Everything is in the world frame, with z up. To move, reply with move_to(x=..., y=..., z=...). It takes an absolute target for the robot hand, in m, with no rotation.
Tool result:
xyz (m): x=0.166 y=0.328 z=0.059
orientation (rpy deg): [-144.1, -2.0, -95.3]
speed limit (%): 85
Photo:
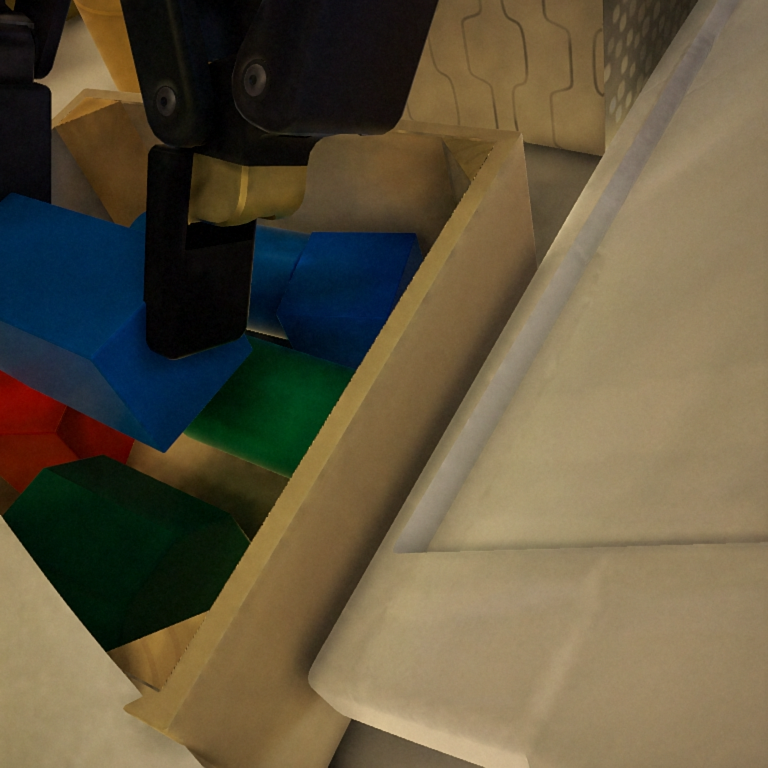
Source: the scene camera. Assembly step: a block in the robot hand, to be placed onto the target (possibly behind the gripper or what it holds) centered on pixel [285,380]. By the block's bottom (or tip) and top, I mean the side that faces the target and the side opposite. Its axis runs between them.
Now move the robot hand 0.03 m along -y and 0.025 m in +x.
move_to(x=0.191, y=0.298, z=0.059)
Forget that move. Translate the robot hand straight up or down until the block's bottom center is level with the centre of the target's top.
move_to(x=0.166, y=0.328, z=0.045)
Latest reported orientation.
[-144.1, -2.0, -95.3]
